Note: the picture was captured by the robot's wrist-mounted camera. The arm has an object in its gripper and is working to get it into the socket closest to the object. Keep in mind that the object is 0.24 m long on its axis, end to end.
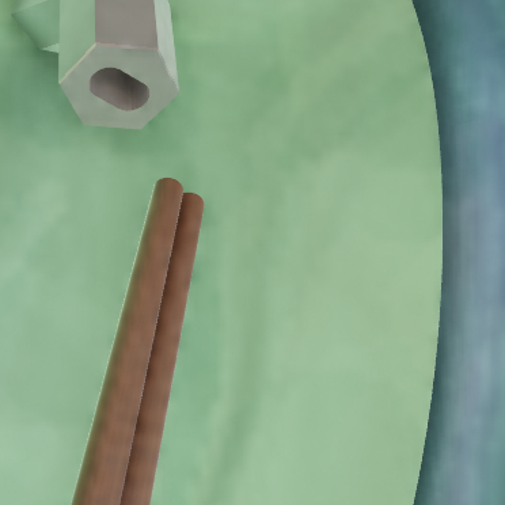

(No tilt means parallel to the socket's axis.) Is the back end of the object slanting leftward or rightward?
It slants leftward.
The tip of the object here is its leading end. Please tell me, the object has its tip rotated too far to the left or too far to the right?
Too far to the right.
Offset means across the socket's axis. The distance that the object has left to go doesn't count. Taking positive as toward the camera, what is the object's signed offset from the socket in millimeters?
+2 mm
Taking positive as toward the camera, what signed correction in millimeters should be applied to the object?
-2 mm
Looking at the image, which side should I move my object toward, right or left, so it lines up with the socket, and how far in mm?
Left, 8 mm
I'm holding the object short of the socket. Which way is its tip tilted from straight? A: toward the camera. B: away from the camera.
A
